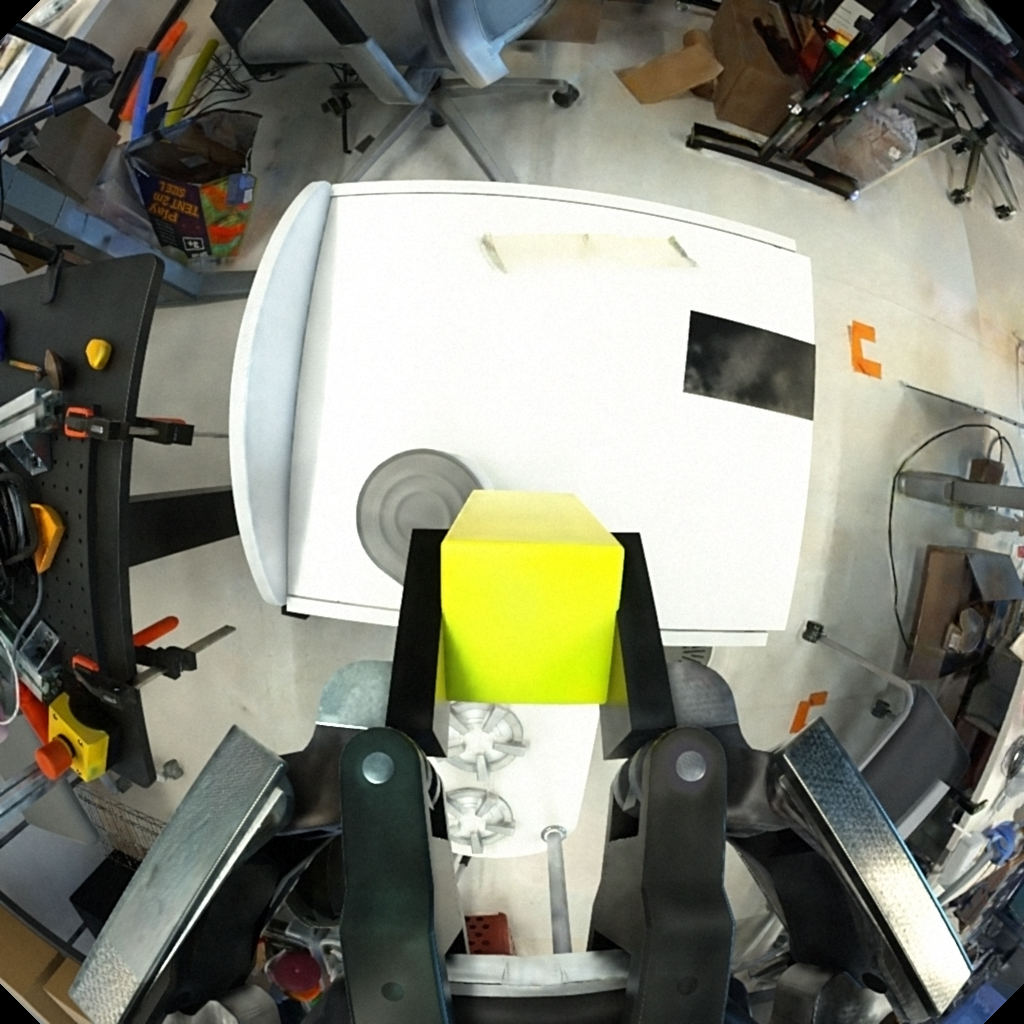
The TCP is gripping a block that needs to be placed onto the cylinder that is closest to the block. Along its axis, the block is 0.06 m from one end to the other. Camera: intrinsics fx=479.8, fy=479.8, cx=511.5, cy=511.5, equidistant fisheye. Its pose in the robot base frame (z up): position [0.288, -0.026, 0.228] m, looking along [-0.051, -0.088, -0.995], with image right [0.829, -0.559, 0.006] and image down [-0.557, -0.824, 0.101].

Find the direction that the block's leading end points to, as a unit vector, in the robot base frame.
[0.05, 0.06, -1.00]

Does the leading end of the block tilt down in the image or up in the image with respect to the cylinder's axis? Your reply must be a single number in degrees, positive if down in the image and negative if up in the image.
-5

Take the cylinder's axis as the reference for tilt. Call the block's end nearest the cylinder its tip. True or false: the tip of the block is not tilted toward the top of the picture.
False

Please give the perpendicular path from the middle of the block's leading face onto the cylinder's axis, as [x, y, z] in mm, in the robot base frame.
[-23.4, 21.2, 0.0]

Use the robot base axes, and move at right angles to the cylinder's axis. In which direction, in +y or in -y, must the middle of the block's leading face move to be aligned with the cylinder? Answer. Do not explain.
+y

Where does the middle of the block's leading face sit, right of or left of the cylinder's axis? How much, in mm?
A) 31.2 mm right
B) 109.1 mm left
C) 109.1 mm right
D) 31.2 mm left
A

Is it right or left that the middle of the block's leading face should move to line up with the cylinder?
Left

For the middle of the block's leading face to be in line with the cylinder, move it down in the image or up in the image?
Up

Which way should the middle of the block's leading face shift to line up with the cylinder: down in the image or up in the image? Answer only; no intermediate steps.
Up

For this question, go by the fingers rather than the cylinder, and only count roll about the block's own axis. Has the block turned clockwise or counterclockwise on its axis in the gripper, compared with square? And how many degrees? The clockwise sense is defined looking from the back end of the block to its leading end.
1 deg clockwise

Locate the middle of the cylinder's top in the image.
[420, 521]

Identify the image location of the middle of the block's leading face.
[522, 542]

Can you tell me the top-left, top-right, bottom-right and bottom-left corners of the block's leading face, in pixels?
[472, 489], [576, 492], [569, 592], [470, 589]

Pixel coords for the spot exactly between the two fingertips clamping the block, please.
[525, 558]

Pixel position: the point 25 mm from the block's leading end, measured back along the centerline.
[524, 568]

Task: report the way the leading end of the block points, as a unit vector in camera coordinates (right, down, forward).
[0.00, -0.18, 0.98]

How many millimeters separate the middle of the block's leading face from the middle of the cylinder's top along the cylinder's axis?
Hard to tell when looking along the axis: about 0 to 15 mm. A look from the side would help.

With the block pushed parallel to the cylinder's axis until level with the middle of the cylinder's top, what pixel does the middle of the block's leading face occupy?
[521, 536]

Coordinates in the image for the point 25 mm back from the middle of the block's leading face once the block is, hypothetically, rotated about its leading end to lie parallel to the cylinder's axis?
[525, 560]
